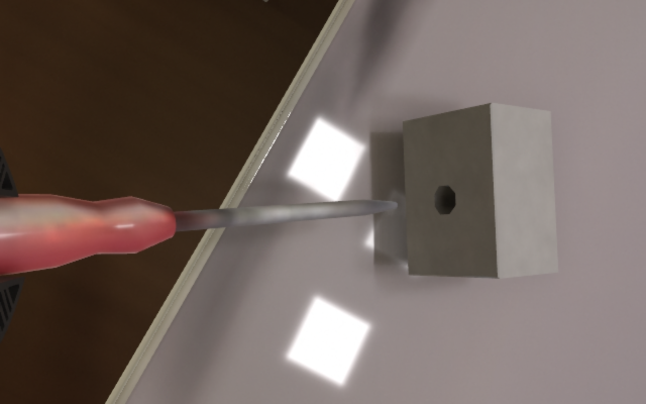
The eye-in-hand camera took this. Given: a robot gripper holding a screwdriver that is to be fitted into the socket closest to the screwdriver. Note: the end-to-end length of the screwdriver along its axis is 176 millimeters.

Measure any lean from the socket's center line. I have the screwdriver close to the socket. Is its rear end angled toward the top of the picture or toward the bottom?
Bottom
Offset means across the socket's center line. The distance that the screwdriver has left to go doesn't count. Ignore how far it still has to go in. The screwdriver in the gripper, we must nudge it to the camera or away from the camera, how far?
To the camera, 2.5 mm.
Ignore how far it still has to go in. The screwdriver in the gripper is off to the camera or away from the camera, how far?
Away from the camera, 2.5 mm.
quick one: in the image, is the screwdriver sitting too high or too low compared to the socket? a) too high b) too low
b
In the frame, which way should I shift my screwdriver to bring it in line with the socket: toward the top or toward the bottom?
top
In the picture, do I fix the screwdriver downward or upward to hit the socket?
Fix it upward in the picture.
